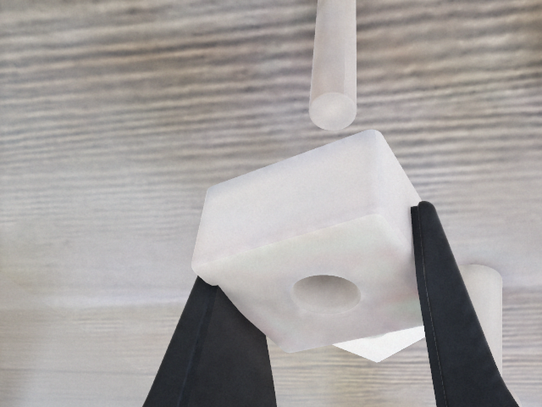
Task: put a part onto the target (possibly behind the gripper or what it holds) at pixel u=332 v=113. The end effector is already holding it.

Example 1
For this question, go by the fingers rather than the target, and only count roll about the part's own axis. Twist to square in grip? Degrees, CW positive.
+9.1°
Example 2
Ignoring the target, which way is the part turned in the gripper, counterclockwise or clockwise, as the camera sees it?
It's turned counterclockwise in the gripper.
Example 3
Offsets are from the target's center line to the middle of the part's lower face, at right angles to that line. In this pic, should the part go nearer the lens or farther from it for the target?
Nearer
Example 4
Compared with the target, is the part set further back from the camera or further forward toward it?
Further back
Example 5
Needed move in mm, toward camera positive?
5.3 mm
